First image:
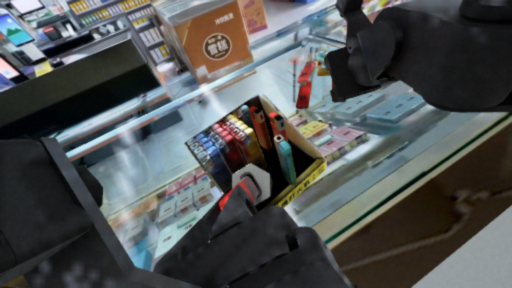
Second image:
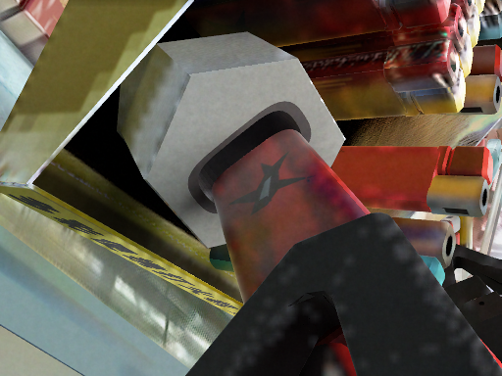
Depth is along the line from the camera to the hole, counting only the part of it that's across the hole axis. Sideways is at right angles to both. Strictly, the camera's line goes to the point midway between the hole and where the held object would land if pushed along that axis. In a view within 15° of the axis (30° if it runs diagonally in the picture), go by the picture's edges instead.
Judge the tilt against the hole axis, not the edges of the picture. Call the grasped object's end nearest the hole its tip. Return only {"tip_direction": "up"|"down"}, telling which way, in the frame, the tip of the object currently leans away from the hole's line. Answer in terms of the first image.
{"tip_direction": "up"}

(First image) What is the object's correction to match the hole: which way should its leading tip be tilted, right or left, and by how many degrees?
Left, 4 degrees

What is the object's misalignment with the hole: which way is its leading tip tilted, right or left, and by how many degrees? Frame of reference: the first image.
Right, 4 degrees

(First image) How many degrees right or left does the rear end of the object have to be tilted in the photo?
4° right.
